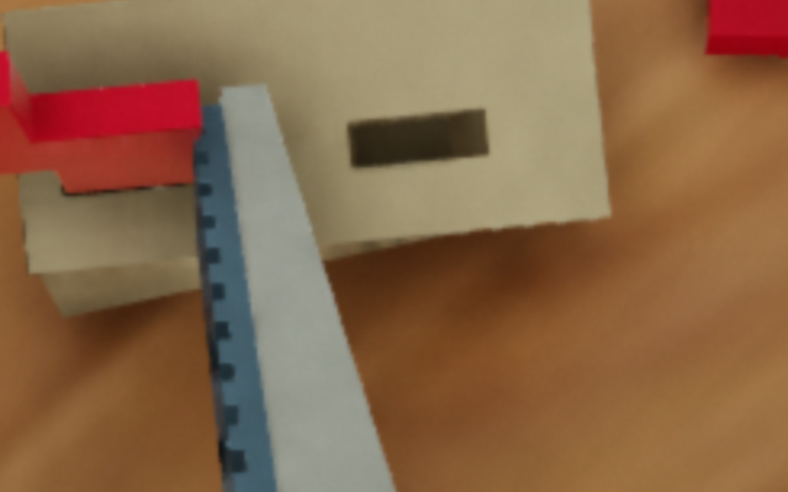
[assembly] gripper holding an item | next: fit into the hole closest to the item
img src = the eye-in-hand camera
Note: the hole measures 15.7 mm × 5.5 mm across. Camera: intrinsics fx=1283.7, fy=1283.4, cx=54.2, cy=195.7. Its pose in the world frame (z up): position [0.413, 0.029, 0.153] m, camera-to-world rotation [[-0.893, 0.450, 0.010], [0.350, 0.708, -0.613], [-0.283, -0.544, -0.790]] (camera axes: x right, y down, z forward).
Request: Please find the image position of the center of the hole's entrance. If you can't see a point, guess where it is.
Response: (128, 167)
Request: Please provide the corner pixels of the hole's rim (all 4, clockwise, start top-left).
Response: (57, 150), (195, 136), (199, 184), (62, 198)
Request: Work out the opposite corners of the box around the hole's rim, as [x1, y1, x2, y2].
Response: [57, 136, 199, 198]
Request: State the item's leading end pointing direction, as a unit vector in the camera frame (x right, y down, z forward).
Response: [0.10, 0.15, 0.98]
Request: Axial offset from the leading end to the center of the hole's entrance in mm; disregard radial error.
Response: Unclear when looking along the axis: about 0 to 6 mm. A side view would help.
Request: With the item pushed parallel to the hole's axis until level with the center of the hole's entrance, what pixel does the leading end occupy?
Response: (129, 168)
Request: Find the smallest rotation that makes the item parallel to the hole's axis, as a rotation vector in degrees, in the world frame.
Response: [-11, 0, 0]
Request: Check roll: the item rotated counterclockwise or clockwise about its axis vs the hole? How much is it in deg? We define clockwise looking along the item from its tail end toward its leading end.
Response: clockwise, 1°
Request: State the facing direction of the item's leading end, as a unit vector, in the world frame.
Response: [-0.01, -0.46, -0.89]
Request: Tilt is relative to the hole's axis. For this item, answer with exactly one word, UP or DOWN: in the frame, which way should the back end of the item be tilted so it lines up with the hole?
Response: DOWN
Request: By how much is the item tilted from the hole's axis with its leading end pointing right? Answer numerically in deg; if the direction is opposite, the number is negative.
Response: 5
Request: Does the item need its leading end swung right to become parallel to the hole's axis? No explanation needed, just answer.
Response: no
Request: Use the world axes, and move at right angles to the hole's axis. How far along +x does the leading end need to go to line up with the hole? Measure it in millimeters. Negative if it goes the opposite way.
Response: 0.0
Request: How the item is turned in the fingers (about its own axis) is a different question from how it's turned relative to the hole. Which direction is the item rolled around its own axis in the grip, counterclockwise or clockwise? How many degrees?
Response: 0°
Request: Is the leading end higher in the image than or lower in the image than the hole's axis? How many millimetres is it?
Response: lower, 0.1 mm
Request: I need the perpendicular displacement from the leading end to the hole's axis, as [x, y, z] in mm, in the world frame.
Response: [0.0, -0.1, 0.1]
